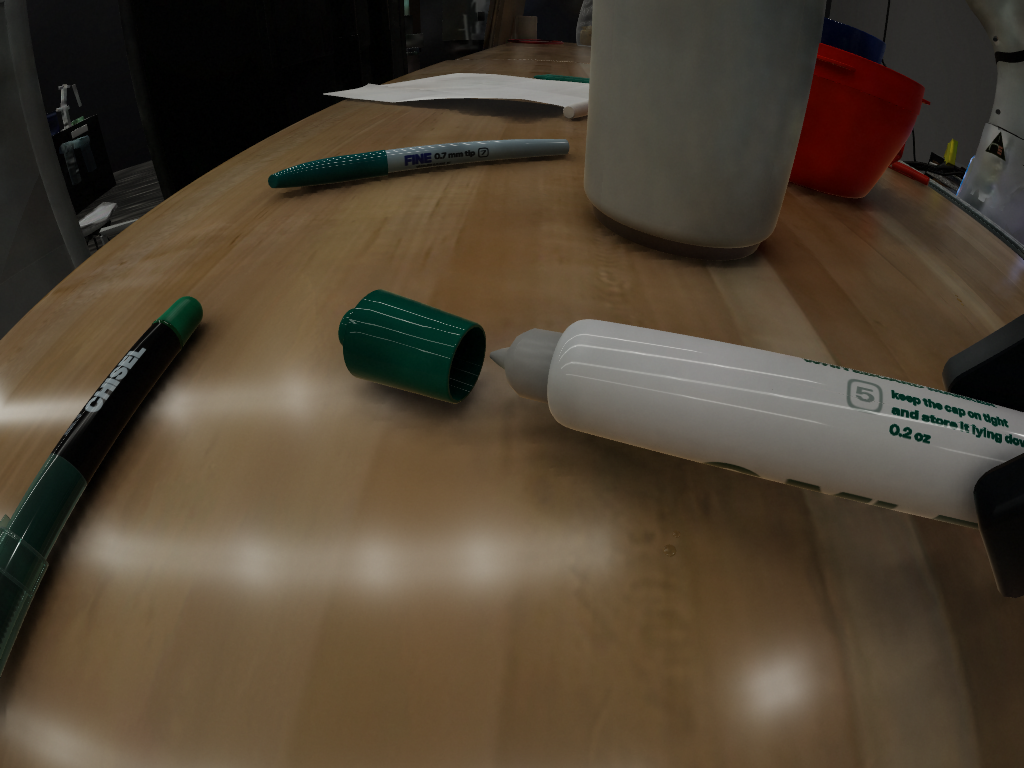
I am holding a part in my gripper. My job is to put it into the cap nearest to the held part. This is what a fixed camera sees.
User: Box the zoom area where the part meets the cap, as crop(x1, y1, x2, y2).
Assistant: crop(390, 130, 810, 550)
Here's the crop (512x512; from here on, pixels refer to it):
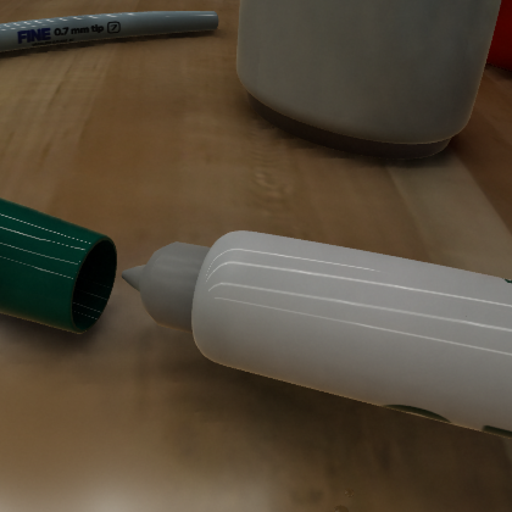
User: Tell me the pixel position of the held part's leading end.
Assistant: [123, 274]
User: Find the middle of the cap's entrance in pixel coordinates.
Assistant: [95, 285]
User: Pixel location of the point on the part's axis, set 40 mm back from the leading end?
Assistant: [407, 335]
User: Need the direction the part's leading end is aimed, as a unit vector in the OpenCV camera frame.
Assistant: [-0.85, -0.20, 0.49]
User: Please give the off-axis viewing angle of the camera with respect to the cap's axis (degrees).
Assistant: 67.4°
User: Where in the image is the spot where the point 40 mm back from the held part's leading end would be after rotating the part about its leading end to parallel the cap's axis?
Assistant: [398, 358]
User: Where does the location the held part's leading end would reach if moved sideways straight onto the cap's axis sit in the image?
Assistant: [119, 292]
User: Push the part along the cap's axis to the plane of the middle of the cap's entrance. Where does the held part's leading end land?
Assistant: [98, 266]
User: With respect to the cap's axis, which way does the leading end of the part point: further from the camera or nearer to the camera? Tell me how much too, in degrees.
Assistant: further, 12.3°
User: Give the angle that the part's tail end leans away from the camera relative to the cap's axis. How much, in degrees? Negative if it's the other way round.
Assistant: -12.3
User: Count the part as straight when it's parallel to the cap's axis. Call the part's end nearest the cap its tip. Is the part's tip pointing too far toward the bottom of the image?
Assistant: Yes
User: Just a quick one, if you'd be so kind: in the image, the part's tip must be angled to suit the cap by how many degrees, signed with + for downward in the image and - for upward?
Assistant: -4.0°
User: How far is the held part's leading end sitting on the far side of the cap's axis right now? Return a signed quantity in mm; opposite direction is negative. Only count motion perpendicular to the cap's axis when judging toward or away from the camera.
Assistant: -0.8
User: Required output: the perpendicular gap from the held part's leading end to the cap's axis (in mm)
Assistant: 2.8 mm
